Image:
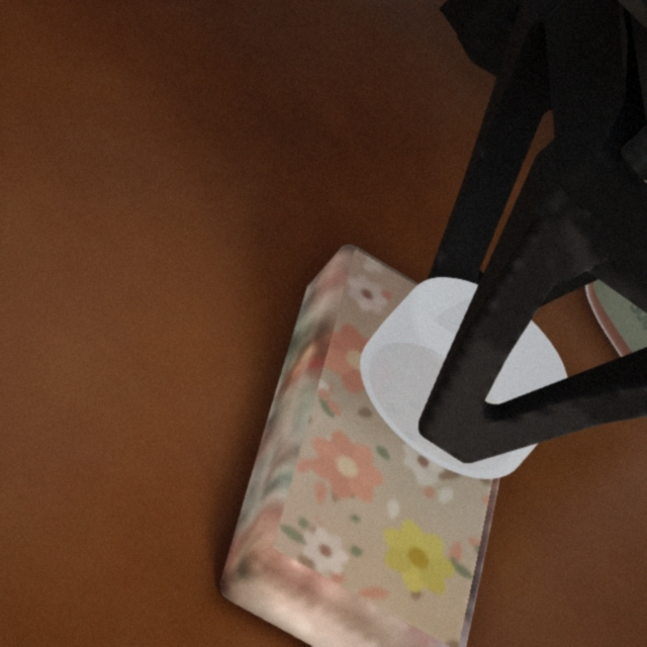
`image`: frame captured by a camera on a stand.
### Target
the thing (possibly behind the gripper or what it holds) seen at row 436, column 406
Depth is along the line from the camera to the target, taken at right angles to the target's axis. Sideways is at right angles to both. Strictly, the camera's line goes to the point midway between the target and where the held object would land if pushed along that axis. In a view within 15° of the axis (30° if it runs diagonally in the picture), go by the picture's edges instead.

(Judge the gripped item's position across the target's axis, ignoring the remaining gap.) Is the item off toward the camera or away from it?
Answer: toward
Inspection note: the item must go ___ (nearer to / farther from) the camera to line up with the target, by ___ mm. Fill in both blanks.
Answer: Farther from, 6.5 mm
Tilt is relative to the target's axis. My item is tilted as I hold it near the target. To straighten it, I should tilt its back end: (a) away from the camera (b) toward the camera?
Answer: b
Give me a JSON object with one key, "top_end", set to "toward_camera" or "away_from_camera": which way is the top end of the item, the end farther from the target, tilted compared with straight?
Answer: {"top_end": "away_from_camera"}
